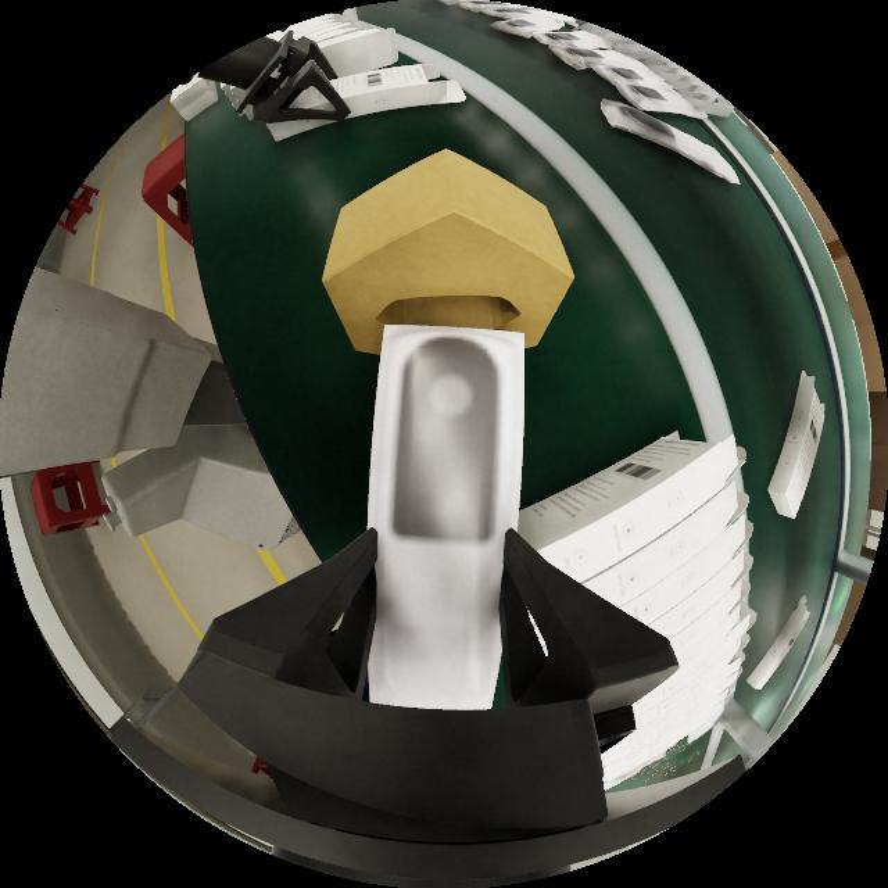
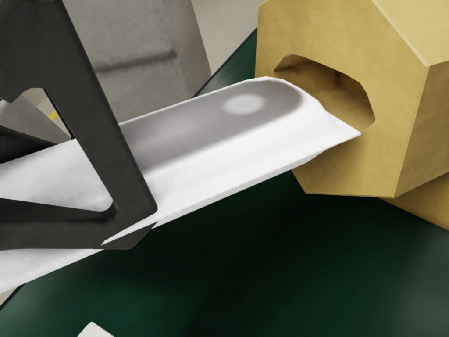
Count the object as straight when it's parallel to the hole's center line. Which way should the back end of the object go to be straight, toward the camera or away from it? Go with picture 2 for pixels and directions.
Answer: Toward the camera, by 9°.
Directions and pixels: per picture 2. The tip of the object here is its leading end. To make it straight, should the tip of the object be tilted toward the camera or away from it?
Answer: The tip should be tilted 9° away from the camera.
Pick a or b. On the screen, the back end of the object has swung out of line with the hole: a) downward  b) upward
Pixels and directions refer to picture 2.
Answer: a
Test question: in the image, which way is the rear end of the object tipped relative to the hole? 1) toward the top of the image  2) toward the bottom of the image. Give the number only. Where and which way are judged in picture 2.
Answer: 2
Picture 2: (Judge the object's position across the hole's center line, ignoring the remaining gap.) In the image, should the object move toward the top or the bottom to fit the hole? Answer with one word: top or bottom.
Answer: top
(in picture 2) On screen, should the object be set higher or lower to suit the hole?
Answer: higher
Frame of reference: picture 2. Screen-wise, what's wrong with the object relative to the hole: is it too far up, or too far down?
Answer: It's too far down on the screen.
